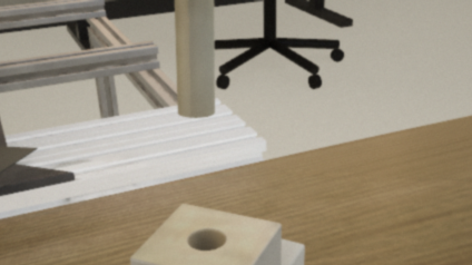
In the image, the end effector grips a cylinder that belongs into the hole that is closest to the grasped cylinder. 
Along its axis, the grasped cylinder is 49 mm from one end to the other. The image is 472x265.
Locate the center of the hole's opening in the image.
x=206, y=239

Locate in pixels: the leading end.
x=196, y=113

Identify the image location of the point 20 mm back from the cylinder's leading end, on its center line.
x=194, y=26

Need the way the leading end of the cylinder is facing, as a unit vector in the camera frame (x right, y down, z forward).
[-0.01, 0.92, 0.39]

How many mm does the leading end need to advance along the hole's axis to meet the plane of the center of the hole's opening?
32.6 mm

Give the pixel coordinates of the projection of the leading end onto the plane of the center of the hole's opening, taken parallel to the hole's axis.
x=203, y=229

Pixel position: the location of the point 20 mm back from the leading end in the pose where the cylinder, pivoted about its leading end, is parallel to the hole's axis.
x=190, y=28

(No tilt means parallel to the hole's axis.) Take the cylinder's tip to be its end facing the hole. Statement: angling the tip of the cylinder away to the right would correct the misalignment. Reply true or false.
true

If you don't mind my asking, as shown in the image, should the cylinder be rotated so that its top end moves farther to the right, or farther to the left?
Its top end should move 3° farther to the left.

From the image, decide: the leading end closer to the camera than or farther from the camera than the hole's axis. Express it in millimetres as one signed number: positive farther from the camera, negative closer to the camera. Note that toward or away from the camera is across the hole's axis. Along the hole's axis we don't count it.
4.9

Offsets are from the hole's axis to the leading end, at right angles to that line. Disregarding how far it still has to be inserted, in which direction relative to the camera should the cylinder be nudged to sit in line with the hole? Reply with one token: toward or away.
toward

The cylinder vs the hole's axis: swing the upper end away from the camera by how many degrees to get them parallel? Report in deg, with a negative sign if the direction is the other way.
-7

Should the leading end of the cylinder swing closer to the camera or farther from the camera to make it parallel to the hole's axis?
Farther

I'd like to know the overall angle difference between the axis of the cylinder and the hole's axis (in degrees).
7 deg
